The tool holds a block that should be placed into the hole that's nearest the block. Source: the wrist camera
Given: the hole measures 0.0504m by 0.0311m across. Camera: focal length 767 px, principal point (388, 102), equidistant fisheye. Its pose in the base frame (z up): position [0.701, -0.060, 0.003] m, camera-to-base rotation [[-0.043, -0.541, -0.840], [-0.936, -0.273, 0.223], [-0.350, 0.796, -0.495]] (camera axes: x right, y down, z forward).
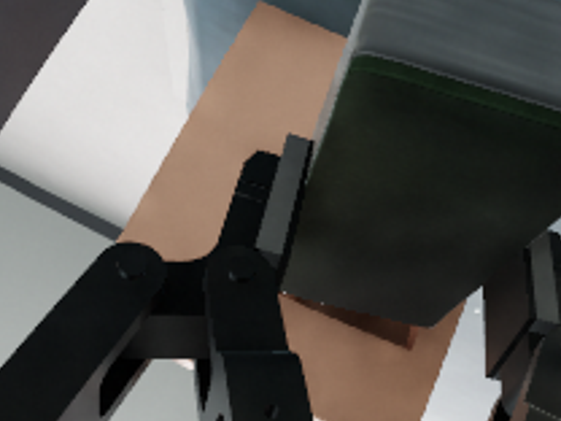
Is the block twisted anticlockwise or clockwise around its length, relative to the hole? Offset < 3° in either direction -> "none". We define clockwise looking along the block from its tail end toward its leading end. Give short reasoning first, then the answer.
Across its leading end, its midline runs from (280, 243) to (435, 286)
Matched to the hole, that would run from (285, 231) to (431, 298)
So it's rolled about 10° anticlockwise
Answer: Anticlockwise
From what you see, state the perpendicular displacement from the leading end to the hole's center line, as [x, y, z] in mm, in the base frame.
[0.2, 0.6, 0.2]
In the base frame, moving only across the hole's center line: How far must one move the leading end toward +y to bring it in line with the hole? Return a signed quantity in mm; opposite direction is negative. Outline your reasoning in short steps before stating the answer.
Move to the right ≈ -0.7 mm, along [-0.25, -0.90, -0.36]
Move toward the bottom of the picture ≈ 0.0 mm, along [-0.10, -0.34, 0.93]
y: -0.7 × -0.9 + 0.0 × -0.34 = 0.6 mm
Answer: +0.6
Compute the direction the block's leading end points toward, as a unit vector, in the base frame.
[-0.95, 0.28, 0.09]
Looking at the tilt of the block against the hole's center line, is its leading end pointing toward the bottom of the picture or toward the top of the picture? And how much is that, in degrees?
Down, 5°
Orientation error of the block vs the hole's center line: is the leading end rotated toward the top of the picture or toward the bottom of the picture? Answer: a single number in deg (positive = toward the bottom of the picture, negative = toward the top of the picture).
+5
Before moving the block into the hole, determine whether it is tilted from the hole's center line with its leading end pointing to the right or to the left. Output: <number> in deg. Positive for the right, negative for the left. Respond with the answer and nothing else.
-3
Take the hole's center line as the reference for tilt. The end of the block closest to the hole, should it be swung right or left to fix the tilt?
It should be swung right.
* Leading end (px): (358, 265)
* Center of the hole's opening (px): (352, 271)
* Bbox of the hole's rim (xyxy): [252, 192, 446, 352]
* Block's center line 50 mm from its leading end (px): (407, 194)
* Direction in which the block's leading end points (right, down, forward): [-0.26, 0.51, 0.82]
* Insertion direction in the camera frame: [-0.21, 0.45, 0.87]
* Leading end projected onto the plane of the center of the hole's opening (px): (354, 272)
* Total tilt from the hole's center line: 5°
